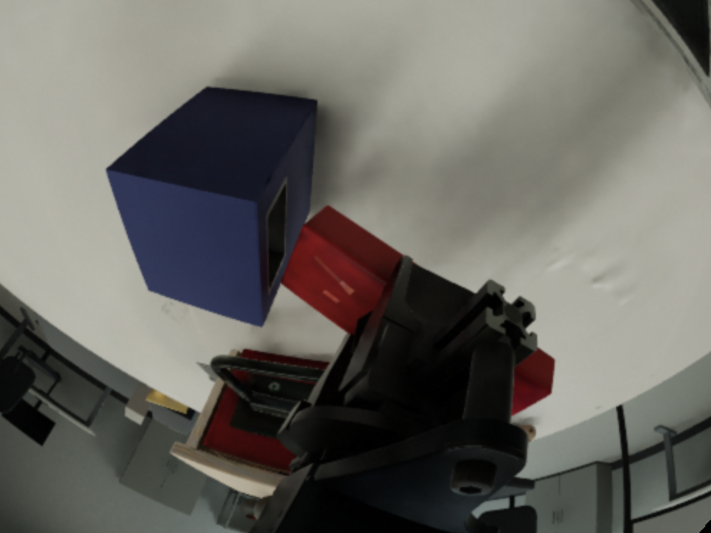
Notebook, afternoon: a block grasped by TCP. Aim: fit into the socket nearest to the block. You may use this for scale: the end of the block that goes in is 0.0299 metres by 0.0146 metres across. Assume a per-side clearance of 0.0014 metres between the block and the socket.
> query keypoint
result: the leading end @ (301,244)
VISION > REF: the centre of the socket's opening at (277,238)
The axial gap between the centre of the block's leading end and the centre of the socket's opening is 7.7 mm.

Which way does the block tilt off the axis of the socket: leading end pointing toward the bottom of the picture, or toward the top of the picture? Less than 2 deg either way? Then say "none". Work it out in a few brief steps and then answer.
Leading end at (301,244)
50 mm back along its center line: (427,334)
If it were straight, that would be at (451,275)
The difference has a component of 61.6 px toward the bottom of the picture
At about 3.15 px/mm, that's 61.6 / 3.15 = 19.6 mm
Its back end leans asin(19.6 / 50) = 23° that way, so its leading end points toward the top of the picture
Answer: Up
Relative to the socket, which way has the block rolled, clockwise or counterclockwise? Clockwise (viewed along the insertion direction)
Clockwise
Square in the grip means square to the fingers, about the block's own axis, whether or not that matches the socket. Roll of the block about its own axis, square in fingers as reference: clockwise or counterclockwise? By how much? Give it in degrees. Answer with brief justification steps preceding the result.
Across its leading end, its midline runs from (288,255) to (313,233)
Square in the fingers, that would run from (289,255) to (313,234)
So it's rolled about 2° counterclockwise
Answer: Counterclockwise, 2 deg
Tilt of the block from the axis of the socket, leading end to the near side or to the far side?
Far side
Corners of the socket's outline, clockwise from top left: (286,182), (284,254), (269,290), (267,217)
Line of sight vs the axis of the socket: 77 deg
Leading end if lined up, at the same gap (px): (300,244)
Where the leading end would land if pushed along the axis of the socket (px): (279,239)
